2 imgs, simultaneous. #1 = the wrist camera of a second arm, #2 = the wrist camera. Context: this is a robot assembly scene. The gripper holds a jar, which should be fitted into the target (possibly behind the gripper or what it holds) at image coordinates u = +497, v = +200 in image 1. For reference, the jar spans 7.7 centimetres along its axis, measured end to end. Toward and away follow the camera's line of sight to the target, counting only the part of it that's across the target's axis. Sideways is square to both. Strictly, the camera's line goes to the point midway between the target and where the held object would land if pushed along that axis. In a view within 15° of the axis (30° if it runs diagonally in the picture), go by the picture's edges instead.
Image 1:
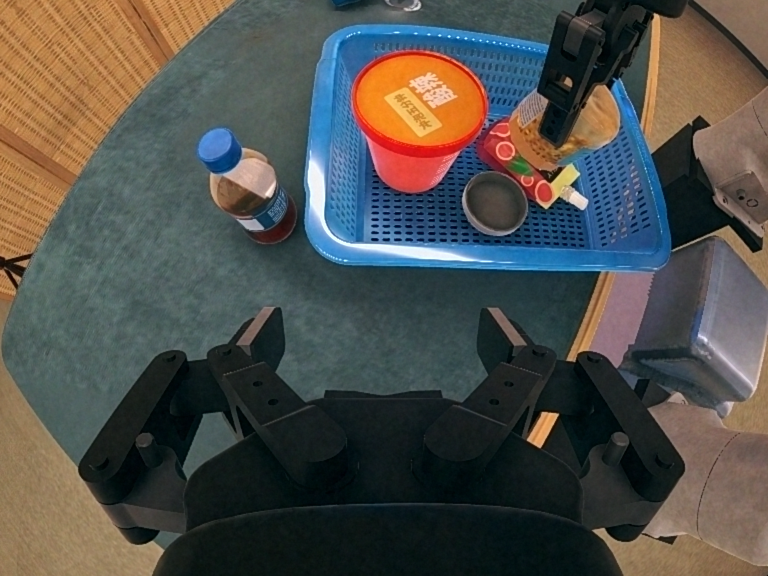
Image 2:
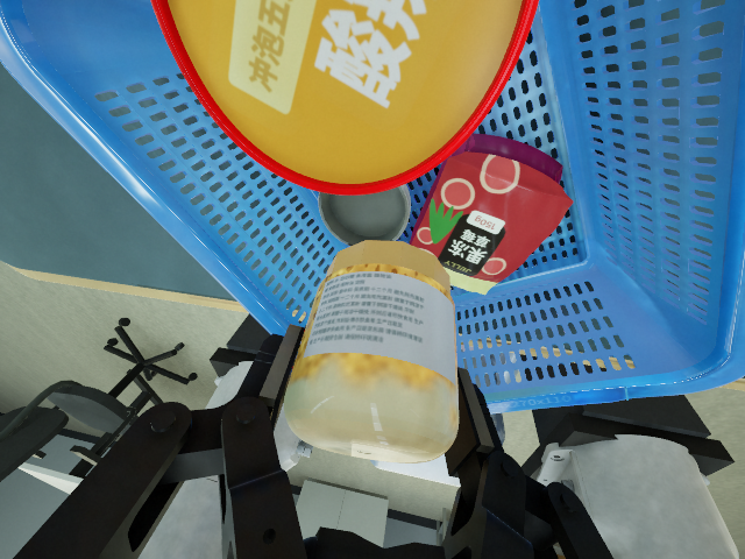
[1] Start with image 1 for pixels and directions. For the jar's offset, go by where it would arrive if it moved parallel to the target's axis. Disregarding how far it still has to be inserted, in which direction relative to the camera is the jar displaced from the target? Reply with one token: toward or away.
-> away
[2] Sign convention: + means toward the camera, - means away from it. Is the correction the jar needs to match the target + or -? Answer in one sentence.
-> The correction is +.
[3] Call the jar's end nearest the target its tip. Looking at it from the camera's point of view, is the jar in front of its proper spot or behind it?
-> behind
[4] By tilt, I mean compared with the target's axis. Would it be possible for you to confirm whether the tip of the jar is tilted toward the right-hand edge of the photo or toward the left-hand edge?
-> It is tilted toward the left-hand edge.
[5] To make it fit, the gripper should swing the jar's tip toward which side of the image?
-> Right
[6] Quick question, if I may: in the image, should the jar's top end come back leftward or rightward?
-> It should come back 13.9° leftward.
